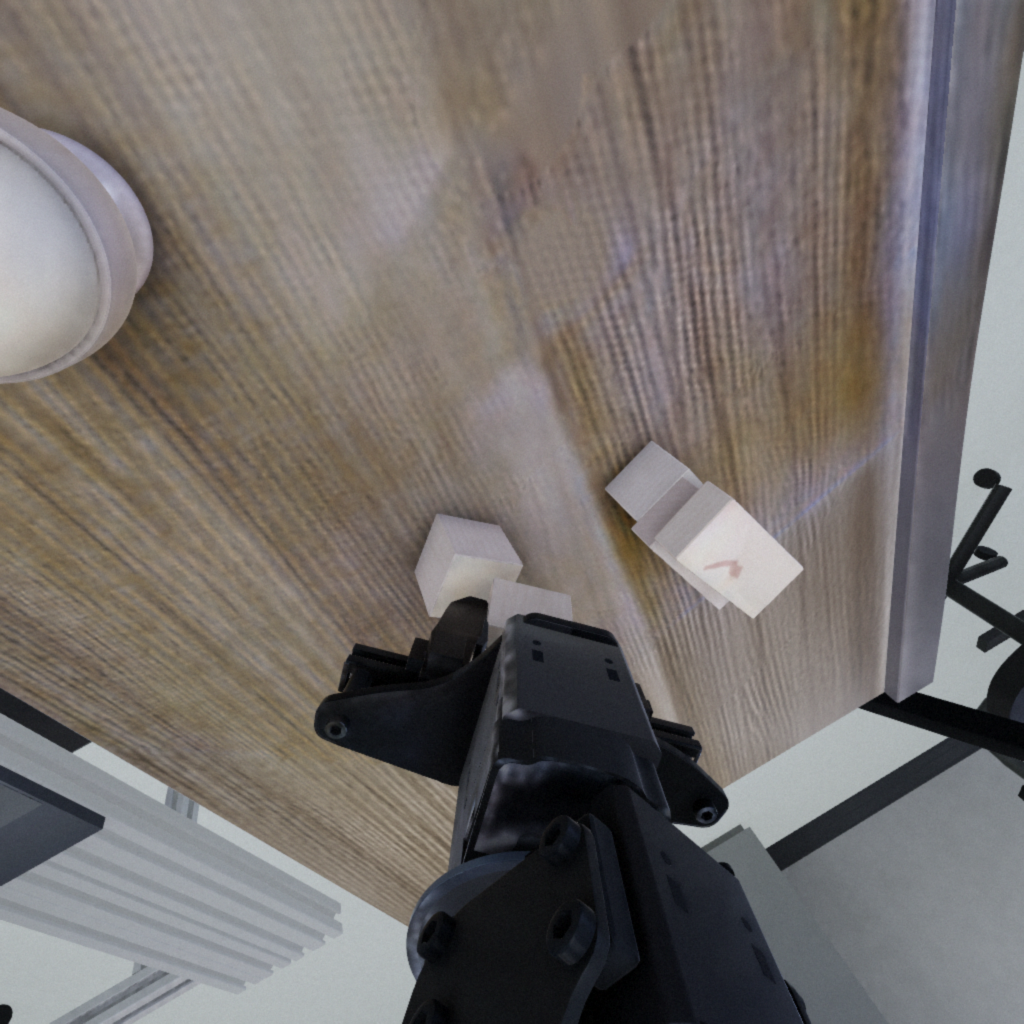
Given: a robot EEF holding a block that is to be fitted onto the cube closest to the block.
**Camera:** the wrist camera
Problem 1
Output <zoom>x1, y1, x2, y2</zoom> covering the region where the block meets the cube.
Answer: <zoom>360, 420, 630, 690</zoom>
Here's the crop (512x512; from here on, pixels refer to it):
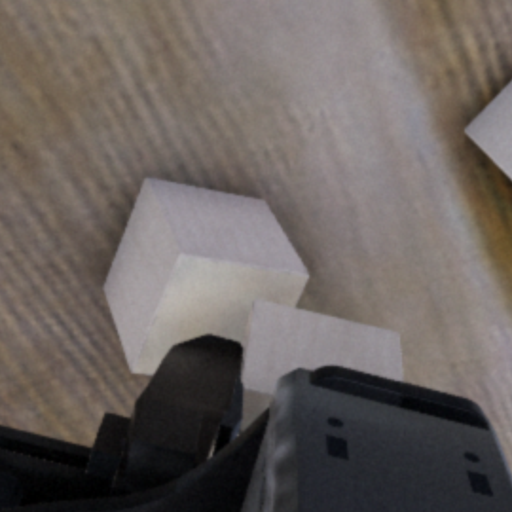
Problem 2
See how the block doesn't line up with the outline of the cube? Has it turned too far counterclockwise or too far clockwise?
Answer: counterclockwise
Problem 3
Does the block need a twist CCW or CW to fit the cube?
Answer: It needs a 9° twist CW.
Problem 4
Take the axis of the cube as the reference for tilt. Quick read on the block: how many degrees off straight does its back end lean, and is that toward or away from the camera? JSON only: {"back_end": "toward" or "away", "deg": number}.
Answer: {"back_end": "toward", "deg": 13}
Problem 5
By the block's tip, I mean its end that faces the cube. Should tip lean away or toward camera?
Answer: toward
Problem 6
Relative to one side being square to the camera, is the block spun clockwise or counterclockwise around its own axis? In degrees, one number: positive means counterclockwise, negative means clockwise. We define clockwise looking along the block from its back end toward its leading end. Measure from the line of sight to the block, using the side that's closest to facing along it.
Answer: -11
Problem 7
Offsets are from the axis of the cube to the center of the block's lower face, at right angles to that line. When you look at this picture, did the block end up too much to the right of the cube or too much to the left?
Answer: right
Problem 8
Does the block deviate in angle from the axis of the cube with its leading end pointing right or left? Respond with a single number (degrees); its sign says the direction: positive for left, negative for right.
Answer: -19
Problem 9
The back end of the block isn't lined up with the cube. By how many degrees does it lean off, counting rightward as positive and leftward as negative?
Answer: -19°
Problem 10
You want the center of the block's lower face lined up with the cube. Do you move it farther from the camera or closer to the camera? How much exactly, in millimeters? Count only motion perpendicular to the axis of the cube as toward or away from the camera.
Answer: 8.4 mm closer
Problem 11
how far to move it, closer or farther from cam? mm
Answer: closer, 8.4 mm
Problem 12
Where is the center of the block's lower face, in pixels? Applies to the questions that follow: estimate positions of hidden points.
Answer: [309, 372]
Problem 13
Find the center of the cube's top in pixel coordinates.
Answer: [221, 324]
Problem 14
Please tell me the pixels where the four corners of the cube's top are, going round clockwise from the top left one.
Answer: [179, 253], [313, 274], [259, 388], [129, 375]
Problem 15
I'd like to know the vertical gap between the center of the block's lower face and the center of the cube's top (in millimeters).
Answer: 14.8
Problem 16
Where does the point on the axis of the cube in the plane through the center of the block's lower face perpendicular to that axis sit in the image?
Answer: [243, 371]
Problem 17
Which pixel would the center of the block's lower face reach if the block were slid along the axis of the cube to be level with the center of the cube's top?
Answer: [284, 326]
